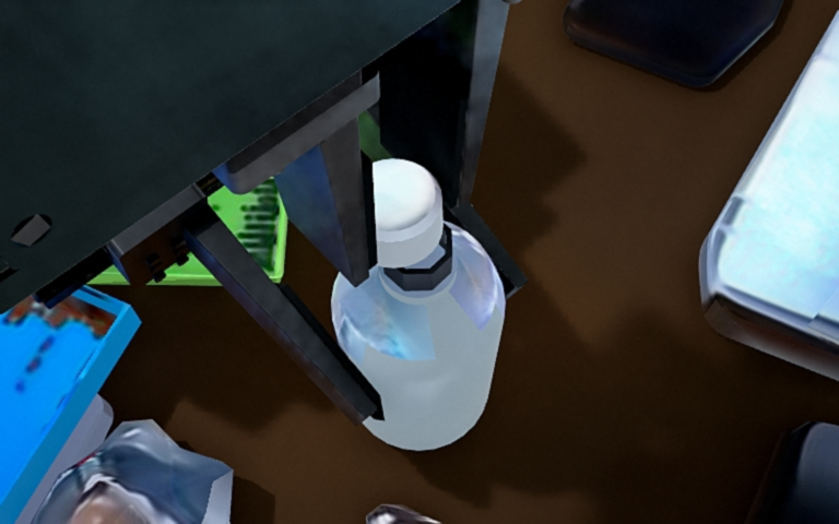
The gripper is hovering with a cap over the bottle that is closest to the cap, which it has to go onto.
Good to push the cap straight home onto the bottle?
No. Tilt the cap's tail end 2° right and 4° towards the camera, pivoting on its lower end. Shift the cap 5 mm right and 3 mm towards the camera. Then push it straight on.
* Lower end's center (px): [395, 226]
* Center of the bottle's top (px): [417, 242]
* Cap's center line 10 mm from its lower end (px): [392, 201]
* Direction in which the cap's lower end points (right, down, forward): [0.04, 0.51, 0.86]
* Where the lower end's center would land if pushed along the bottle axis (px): [395, 231]
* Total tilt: 5°
